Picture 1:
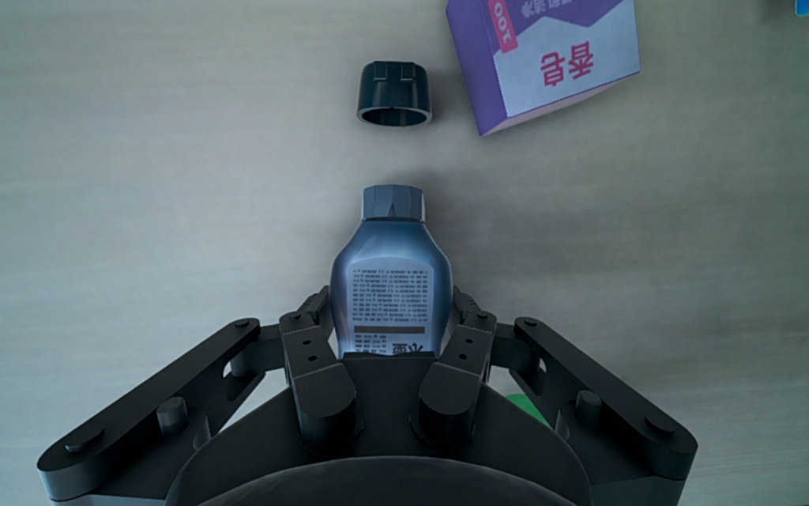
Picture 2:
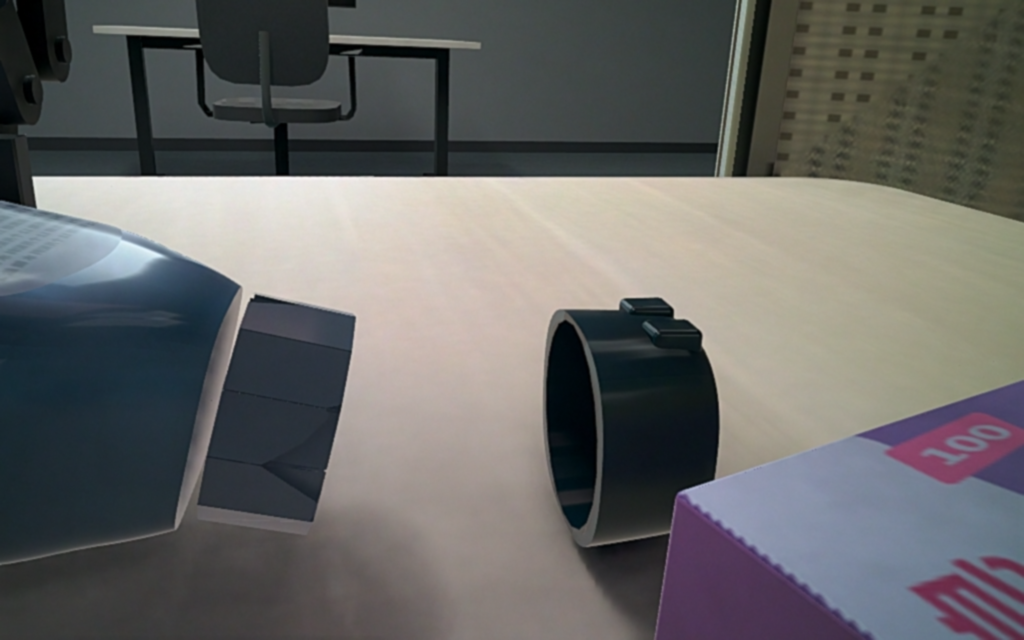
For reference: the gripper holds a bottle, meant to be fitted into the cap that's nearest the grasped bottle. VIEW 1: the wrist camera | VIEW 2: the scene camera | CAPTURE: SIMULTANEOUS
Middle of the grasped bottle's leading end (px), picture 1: (393, 193)
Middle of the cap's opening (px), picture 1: (394, 118)
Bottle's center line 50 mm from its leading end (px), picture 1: (391, 282)
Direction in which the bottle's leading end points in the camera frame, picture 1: [0.02, -1.00, 0.02]
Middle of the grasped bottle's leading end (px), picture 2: (331, 420)
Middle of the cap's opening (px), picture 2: (568, 423)
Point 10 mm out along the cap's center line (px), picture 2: (509, 426)
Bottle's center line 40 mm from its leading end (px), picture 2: (57, 367)
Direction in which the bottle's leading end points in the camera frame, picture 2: [0.94, 0.22, 0.25]
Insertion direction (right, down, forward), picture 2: [0.98, -0.03, 0.18]
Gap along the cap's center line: 39 mm
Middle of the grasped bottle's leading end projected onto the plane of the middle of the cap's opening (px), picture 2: (568, 408)
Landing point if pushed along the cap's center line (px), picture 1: (394, 116)
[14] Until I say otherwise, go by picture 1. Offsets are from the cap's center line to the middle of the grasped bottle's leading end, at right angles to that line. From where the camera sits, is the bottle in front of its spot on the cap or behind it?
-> in front
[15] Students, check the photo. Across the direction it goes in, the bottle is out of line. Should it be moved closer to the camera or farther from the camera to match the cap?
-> Farther
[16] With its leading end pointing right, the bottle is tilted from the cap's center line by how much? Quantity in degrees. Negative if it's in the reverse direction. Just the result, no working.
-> 1
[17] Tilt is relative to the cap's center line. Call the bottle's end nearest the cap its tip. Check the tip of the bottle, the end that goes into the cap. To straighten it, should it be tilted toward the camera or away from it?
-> Toward the camera
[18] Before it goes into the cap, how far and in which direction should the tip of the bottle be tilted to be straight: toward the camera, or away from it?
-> 15° toward the camera
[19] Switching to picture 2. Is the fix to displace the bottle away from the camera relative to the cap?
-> Yes
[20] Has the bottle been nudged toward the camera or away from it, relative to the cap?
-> Toward it
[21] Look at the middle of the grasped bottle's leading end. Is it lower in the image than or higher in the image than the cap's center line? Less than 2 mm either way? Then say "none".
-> Higher
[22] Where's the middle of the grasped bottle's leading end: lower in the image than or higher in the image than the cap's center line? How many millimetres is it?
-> Higher, 2 mm
